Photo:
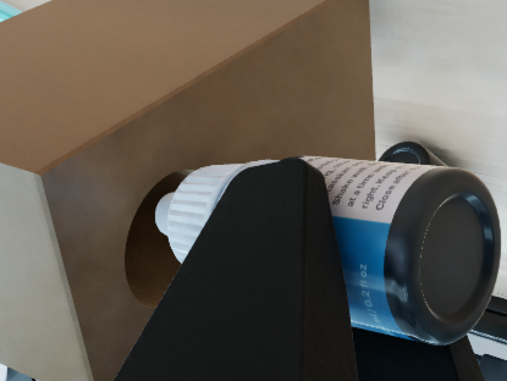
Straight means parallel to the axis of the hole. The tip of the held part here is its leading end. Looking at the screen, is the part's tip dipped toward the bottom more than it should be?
Yes
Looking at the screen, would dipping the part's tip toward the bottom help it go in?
No
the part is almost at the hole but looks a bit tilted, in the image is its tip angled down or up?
its tip is angled down.
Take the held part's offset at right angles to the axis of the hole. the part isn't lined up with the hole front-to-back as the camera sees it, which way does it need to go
back, away from the camera
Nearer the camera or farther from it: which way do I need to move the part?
Farther from it.
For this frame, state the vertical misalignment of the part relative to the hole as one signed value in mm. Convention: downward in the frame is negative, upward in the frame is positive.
+3.3 mm
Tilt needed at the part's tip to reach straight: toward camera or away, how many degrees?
Toward, 13°
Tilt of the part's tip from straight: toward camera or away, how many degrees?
Away, 13°
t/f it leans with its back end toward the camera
true
